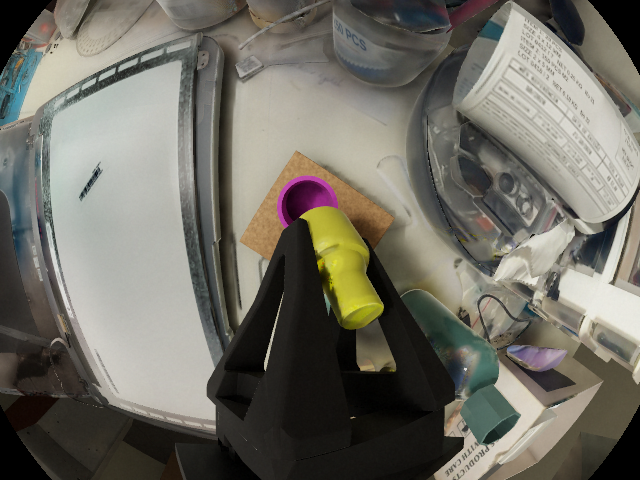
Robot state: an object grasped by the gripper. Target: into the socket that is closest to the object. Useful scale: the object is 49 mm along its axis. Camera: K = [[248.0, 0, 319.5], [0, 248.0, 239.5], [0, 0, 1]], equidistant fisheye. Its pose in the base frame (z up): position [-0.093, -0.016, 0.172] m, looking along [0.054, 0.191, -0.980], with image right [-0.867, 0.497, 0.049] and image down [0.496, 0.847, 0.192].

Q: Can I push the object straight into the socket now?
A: Not yet. Swing the object's back end 14° left and 26° up in the image, pivoting on its leading end. Shift the object 5.7 mm left and 10.2 mm up in the image. Then push it straight in.

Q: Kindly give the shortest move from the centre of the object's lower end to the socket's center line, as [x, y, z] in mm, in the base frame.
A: [-0.1, -11.7, 0.0]

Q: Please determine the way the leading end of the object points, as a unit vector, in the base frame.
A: [0.00, -0.50, -0.87]

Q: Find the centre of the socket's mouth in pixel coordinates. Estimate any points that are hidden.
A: (307, 207)

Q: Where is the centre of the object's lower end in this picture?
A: (319, 232)

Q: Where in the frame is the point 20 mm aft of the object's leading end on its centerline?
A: (333, 261)

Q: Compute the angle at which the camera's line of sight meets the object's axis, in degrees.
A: 39°

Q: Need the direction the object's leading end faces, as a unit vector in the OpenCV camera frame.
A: [-0.29, -0.59, 0.76]

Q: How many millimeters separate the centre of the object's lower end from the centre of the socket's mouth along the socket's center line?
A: Can't tell exactly when looking along the axis: probably 23 to 38 mm. A side view would help.

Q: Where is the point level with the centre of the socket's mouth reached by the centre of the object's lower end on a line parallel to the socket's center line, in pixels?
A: (317, 225)
